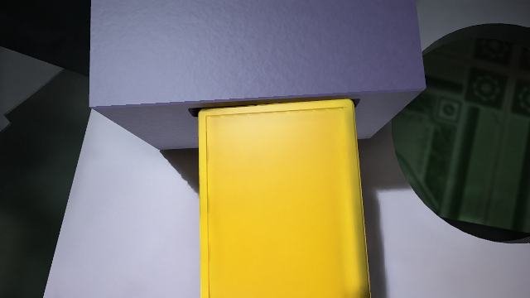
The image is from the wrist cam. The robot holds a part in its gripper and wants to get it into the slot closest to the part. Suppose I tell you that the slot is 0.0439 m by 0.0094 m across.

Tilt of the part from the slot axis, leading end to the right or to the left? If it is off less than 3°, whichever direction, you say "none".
none
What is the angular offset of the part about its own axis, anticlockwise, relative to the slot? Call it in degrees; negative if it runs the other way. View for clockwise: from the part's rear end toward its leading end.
7.2
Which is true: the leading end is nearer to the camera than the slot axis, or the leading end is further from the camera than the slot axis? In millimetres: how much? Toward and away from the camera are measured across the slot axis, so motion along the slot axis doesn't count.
5 mm nearer
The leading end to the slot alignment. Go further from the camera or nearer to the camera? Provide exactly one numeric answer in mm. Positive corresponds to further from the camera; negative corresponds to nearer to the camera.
5
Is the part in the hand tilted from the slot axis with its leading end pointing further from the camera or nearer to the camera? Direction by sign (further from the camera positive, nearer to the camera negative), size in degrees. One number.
0.5
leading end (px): (274, 103)
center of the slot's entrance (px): (273, 108)
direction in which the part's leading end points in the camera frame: [-0.04, -0.98, 0.18]
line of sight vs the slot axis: 74.9°
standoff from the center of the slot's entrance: 0 mm
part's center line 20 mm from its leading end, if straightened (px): (278, 184)
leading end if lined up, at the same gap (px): (273, 109)
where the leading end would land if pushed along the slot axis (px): (274, 102)
